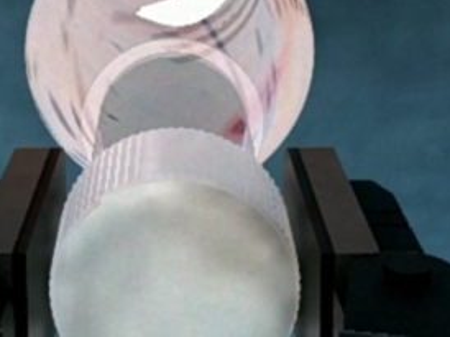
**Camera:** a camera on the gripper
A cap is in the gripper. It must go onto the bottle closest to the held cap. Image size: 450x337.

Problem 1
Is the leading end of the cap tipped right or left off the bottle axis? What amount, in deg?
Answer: Right, 1°
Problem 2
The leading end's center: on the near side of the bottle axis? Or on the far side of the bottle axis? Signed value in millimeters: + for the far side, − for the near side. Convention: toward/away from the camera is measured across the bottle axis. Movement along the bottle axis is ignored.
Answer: 4.2
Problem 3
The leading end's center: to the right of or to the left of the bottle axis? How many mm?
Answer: Left, 0.2 mm
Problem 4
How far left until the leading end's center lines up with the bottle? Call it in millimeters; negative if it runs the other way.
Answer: -0.2
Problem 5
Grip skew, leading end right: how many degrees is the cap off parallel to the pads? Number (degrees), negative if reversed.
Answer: 0
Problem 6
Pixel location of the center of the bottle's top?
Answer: (172, 129)
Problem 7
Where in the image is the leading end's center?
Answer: (174, 235)
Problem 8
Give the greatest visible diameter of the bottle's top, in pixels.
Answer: 185 px
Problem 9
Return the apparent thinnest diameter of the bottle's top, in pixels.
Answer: 176 px
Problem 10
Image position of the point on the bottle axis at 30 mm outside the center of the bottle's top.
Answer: (175, 197)
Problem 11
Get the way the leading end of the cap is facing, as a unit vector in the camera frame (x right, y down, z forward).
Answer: [0.00, -0.17, 0.99]
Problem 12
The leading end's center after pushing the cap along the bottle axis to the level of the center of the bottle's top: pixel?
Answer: (172, 152)
